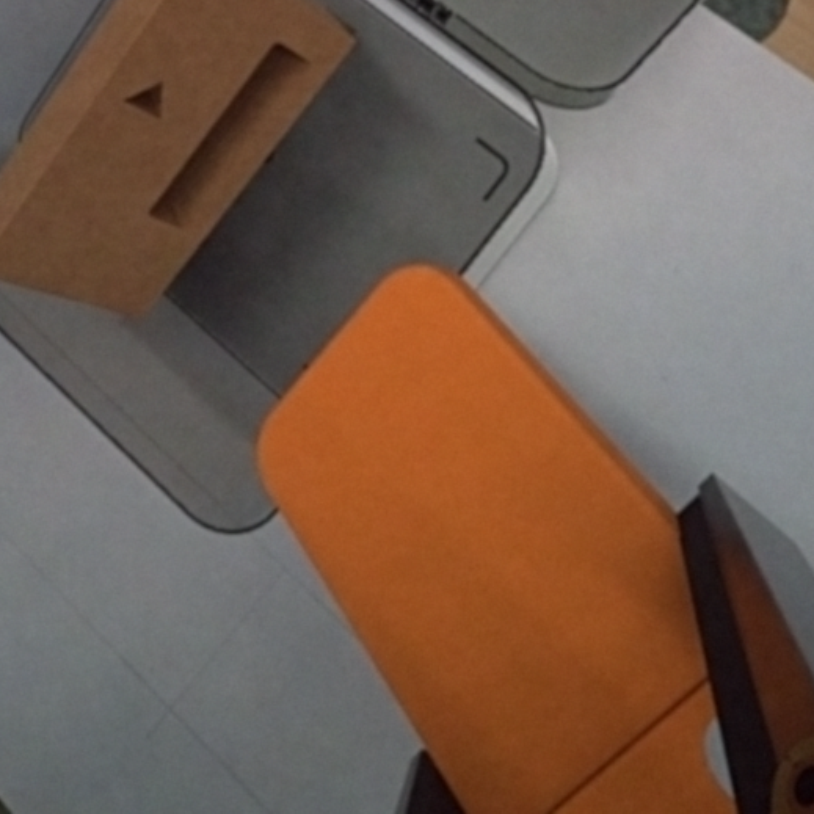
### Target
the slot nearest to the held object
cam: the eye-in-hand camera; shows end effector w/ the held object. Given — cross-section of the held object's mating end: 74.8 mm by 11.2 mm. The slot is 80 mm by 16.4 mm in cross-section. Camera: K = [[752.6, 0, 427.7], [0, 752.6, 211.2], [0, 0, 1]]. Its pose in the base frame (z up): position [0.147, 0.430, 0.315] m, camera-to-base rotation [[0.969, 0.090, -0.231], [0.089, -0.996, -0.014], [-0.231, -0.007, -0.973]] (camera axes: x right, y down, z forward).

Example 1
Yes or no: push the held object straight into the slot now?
No. Swing the held object's back end 9 deg to the left and 14 deg toward the viewer, pivoting on its leading end. Then slide it straight in.
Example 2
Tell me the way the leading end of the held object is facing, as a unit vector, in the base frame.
[-0.75, 0.59, -0.31]
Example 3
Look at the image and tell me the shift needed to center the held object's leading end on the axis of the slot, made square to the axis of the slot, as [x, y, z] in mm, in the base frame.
[-0.3, -0.2, 0.2]
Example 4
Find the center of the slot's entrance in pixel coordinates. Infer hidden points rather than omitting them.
[228, 139]
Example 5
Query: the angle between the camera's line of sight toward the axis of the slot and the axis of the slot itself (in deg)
34 deg
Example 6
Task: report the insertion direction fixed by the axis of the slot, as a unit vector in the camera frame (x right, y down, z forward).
[-0.44, -0.57, 0.69]
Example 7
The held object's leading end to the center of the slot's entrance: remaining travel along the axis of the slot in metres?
0.1068 m
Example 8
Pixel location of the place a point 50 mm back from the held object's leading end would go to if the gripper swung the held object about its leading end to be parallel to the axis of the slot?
[416, 511]
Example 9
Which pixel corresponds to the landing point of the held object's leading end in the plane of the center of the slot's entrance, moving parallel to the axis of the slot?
[229, 139]
